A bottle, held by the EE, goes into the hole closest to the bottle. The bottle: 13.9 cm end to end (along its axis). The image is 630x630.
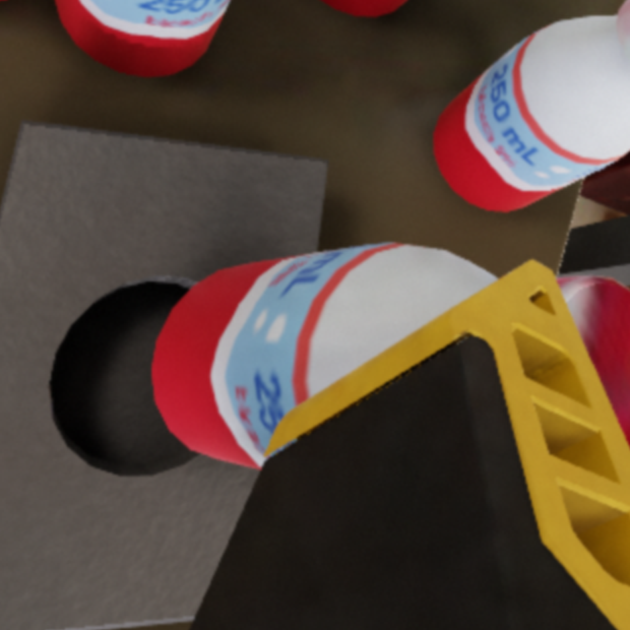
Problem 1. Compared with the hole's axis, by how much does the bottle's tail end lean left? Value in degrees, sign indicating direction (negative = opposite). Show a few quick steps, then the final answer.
Leading end at [238, 358]
50 mm back along its center line: [327, 361]
If it were straight, that would be at [277, 361]
The difference has a component of 51.9 px right
At about 4.71 px/mm, that's 51.9 / 4.71 = 11.0 mm
Its tail end leans asin(11.0 / 50) = 13° that way, so its leading end points left
Answer: -13
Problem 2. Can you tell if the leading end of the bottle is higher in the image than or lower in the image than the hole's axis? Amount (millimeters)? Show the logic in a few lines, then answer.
Leading end at [238, 358], hole at [154, 372]
Gap along the axis ≈ 5.5 mm
Pushed straight in, it lands at [235, 357]
Its miss has a component of 14.1 px up in the image
Scale that way ≈ 4.12 px/mm
Offset = 14.1 / 4.12 = 3.4 mm
Answer: 3.4 mm higher
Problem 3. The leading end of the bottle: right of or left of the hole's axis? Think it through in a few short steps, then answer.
Leading end at [238, 358], hole at [154, 372]
Gap along the axis ≈ 5.5 mm
Pushed straight in, it lands at [235, 357]
Its miss has a component of 78.3 px right
Scale that way ≈ 4.15 px/mm
Offset = 78.3 / 4.15 = 18.9 mm
Answer: right
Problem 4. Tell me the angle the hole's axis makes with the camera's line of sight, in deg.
5
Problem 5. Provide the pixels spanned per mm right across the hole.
4.3
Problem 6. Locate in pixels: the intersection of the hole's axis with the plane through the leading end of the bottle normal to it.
[156, 373]
